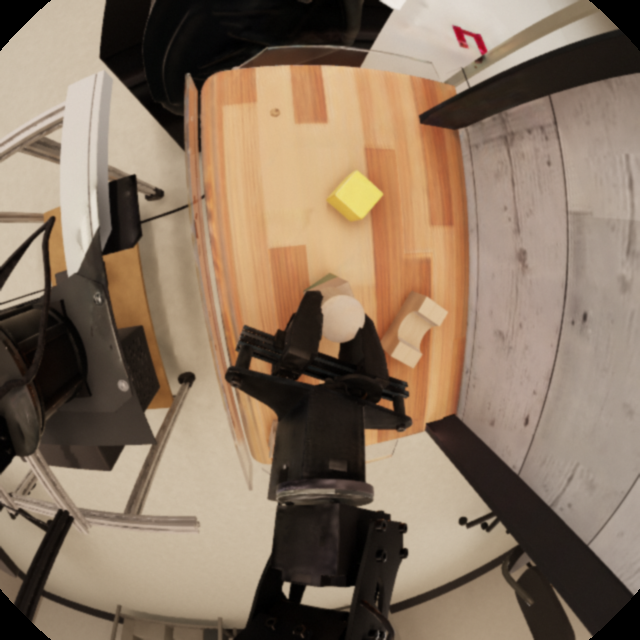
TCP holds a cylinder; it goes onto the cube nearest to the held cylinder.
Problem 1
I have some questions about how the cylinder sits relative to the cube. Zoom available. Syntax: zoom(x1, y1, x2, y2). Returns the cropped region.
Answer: zoom(260, 270, 390, 400)
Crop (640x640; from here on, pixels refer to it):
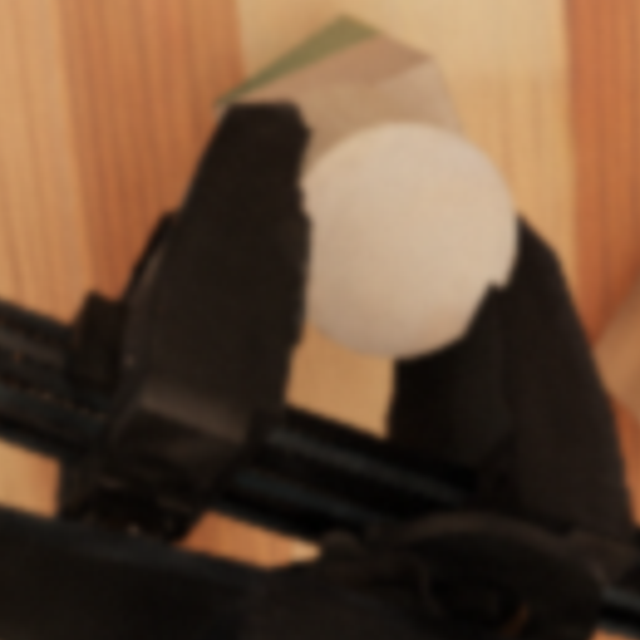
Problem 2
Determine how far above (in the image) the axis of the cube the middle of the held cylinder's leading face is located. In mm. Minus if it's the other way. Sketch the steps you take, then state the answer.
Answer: Leading end at (343, 186), cube at (381, 199)
Gap along the axis ≈ 1.2 mm
Pushed straight on, it lands at (341, 184)
Its miss has a component of 16.7 px toward the top of the picture
Scale that way ≈ 7.2 px/mm
Offset = 16.7 / 7.2 = 2.3 mm
So: 2.3
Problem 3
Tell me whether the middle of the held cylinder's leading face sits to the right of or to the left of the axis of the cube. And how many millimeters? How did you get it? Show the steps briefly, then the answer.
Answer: Leading end at (343, 186), cube at (381, 199)
Gap along the axis ≈ 1.2 mm
Pushed straight on, it lands at (341, 184)
Its miss has a component of 40.5 px to the left
Scale that way ≈ 7.2 px/mm
Offset = 40.5 / 7.2 = 5.6 mm
So: 5.6 mm left
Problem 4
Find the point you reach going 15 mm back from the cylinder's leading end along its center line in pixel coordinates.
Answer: (370, 212)
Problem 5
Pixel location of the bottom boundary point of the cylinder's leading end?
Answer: (342, 286)
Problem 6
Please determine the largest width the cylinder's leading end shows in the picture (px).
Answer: 209
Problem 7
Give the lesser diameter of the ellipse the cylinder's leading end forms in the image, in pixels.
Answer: 197
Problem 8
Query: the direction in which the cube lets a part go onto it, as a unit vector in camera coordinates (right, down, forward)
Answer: [-0.18, -0.26, 0.95]
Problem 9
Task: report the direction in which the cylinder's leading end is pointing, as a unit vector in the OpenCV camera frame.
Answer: [-0.19, -0.26, 0.95]
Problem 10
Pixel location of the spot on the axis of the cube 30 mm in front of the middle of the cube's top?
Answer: (443, 258)
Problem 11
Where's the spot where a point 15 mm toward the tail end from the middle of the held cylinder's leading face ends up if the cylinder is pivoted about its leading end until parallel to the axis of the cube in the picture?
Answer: (369, 212)
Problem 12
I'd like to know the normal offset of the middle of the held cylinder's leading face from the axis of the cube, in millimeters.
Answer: 6.1
